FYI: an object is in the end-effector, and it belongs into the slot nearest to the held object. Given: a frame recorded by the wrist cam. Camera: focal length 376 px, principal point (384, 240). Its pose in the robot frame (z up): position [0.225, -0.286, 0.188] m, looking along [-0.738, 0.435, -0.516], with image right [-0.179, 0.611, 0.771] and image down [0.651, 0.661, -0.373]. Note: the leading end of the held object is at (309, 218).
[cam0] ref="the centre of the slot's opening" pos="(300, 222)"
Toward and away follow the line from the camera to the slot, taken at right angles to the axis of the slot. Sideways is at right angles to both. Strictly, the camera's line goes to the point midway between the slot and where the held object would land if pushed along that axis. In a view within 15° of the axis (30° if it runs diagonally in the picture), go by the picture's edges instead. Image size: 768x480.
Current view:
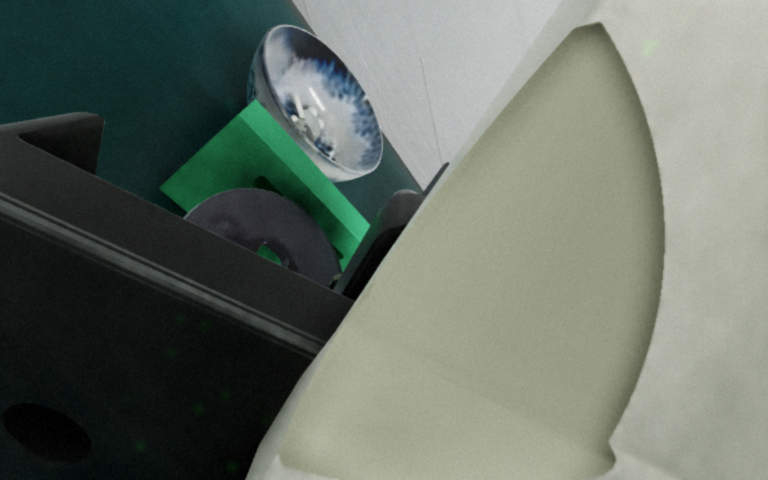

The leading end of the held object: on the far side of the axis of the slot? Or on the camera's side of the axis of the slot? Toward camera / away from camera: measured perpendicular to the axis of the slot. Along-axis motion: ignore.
camera's side

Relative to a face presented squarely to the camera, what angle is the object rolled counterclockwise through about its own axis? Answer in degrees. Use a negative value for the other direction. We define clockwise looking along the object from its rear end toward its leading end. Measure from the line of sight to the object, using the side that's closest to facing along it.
-24

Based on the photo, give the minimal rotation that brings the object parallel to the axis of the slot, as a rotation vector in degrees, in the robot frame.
[0, -4, 0]

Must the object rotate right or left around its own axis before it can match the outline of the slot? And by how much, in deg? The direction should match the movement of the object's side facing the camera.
left, 1 degree

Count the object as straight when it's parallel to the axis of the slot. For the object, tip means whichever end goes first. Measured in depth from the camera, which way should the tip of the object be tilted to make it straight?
Away from the camera

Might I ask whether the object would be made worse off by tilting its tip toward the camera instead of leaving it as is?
Yes

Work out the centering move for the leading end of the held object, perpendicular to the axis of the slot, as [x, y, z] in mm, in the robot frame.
[0.0, 0.3, -8.7]

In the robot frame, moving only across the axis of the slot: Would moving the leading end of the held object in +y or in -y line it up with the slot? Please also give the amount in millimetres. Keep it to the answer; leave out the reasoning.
+y, 0.3 mm

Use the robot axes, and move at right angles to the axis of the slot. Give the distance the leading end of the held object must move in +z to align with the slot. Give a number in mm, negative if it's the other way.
-8.7
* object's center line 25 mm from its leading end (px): (289, 253)
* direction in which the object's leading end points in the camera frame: [0.23, -0.68, 0.70]
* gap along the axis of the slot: 3.2 mm
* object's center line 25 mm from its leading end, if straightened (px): (291, 252)
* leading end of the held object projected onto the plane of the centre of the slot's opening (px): (311, 215)
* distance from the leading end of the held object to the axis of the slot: 8.7 mm
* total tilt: 4 degrees
